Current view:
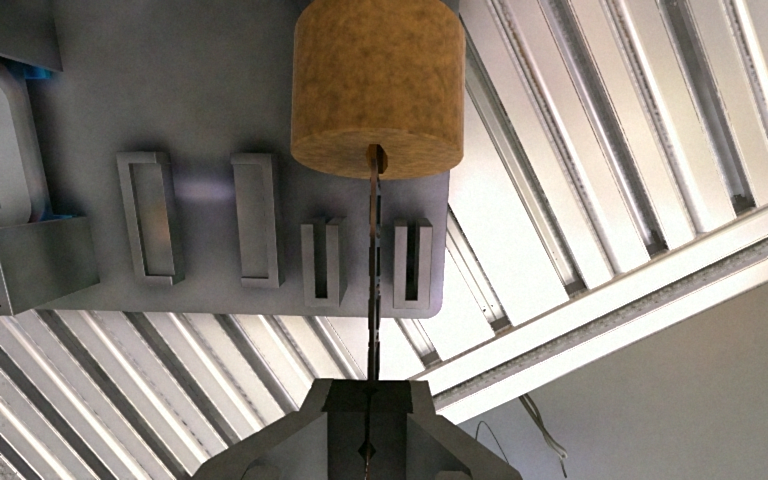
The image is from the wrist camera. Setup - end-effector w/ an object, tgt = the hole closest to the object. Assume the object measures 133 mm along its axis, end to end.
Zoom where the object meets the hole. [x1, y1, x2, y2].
[160, 60, 570, 470]
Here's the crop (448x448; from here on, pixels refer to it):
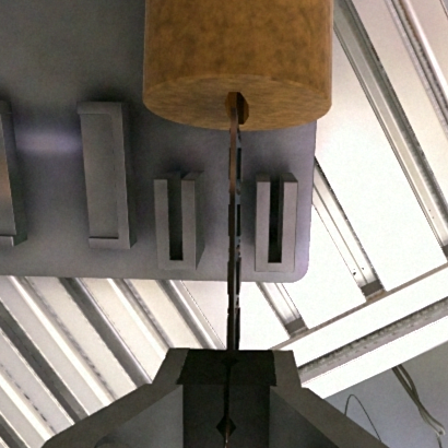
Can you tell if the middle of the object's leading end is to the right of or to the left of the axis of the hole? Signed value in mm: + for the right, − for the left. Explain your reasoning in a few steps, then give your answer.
Leading end at [236, 123], hole at [237, 110]
Gap along the axis ≈ 4.5 mm
Pushed straight in, it lands at [237, 108]
Its miss has a component of 0.5 px to the left
Scale that way ≈ 3.48 px/mm
Offset = 0.5 / 3.48 = 0.1 mm
Answer: -0.1
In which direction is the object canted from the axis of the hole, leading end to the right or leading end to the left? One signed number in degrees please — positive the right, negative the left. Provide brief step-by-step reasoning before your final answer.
Leading end at [236, 123]
50 mm back along its center line: [234, 303]
If it were straight, that would be at [232, 302]
The difference has a component of 2.2 px to the right
At about 3.61 px/mm, that's 2.2 / 3.61 = 0.6 mm
Its back end leans asin(0.6 / 50) = 1° that way, so its leading end points to the left
Answer: -1
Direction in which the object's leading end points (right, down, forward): [0.01, -1.00, 0.05]
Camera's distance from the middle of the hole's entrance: 10.5 cm
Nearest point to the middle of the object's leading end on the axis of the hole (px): [237, 126]
